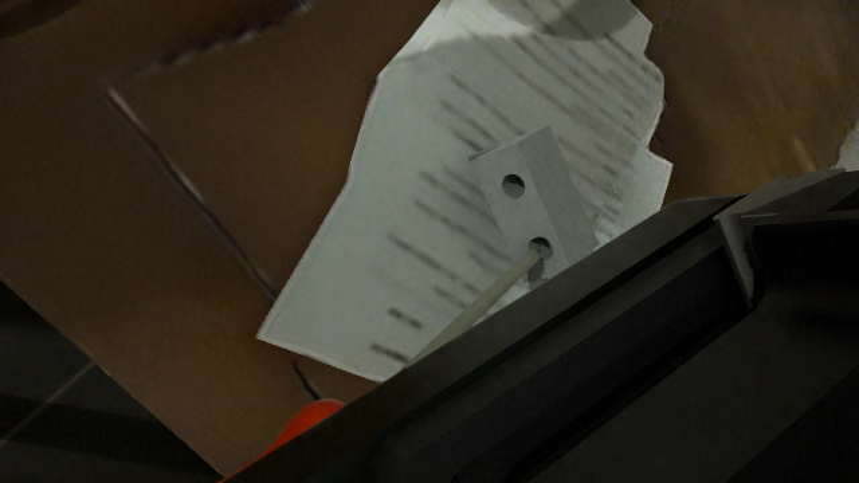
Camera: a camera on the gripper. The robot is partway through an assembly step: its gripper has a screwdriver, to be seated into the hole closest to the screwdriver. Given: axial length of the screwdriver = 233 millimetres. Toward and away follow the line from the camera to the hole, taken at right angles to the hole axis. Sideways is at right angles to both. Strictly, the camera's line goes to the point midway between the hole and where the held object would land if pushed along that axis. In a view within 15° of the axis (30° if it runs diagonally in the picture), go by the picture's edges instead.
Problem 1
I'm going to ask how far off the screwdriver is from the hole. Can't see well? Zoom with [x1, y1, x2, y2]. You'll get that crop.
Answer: [460, 150, 600, 290]
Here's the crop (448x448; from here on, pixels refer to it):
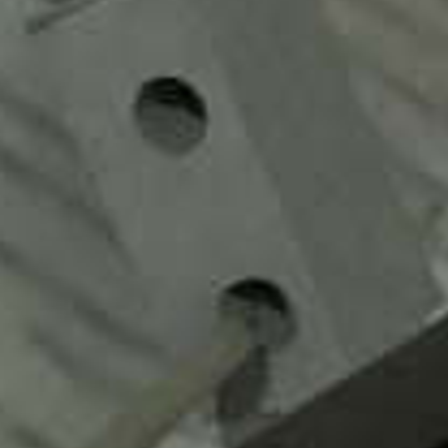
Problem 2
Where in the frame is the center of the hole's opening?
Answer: (257, 317)
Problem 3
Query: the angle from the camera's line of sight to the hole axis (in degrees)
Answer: 35°
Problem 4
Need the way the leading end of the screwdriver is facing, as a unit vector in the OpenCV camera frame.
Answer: [0.54, -0.38, 0.75]
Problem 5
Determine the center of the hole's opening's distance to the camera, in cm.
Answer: 26.2 cm
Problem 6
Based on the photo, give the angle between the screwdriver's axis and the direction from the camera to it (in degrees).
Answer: 34°
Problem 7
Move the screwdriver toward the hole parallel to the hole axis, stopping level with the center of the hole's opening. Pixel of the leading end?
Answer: (276, 298)
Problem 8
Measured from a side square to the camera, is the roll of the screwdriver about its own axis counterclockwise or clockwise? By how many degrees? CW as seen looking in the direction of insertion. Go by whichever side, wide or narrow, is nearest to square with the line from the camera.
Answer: Hard to tell from this view: somewhere between 39° clockwise and 8° clockwise. I'd look again from closer, or from another side.
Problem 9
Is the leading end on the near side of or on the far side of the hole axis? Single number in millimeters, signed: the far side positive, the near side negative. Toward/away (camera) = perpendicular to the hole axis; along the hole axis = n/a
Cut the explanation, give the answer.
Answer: -4.3
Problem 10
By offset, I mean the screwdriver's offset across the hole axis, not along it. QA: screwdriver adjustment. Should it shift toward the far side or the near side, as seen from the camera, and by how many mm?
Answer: Far side, 4.3 mm
